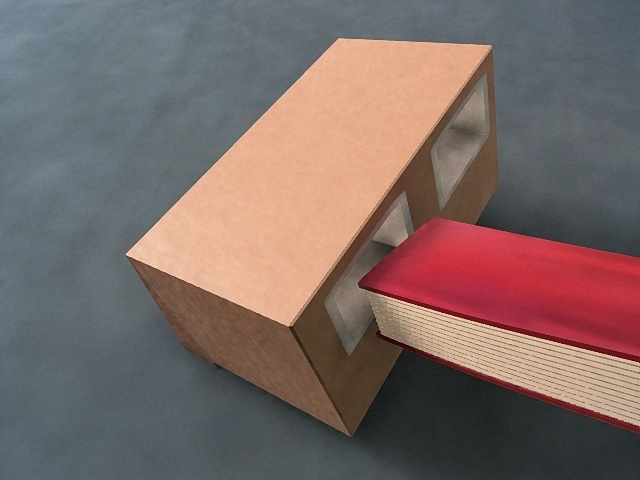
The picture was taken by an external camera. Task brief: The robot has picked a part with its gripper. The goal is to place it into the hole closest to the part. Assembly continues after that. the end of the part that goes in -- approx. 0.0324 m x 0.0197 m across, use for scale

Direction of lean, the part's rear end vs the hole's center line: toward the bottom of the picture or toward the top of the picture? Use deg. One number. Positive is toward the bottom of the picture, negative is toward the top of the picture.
-2
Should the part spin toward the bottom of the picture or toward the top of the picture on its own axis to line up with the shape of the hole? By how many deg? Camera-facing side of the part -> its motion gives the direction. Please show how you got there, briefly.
Across its leading end, its midline runs from (396, 246) to (414, 302)
Matched to the hole, that would run from (392, 250) to (417, 297)
So it's rolled about 11° toward the top of the picture
=> down, 11 deg
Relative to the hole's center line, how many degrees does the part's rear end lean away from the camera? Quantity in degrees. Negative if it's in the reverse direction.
-15
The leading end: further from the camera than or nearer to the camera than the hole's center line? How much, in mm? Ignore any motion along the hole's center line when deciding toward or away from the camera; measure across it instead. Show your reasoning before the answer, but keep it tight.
Leading end at (405, 275), hole at (376, 271)
Gap along the axis ≈ 6.4 mm
Pushed straight in, it lands at (385, 268)
Its miss has a component of 7.7 px further from the camera
Scale that way ≈ 1.61 px/mm
Offset = 7.7 / 1.61 = 4.8 mm
=> further, 4.8 mm
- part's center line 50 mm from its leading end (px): (597, 326)
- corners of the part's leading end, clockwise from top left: (356, 281), (432, 214), (447, 269), (377, 338)
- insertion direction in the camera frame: [-0.80, -0.25, 0.55]
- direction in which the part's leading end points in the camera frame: [-0.65, -0.16, 0.74]
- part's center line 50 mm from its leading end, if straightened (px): (607, 339)
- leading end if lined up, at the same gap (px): (397, 277)
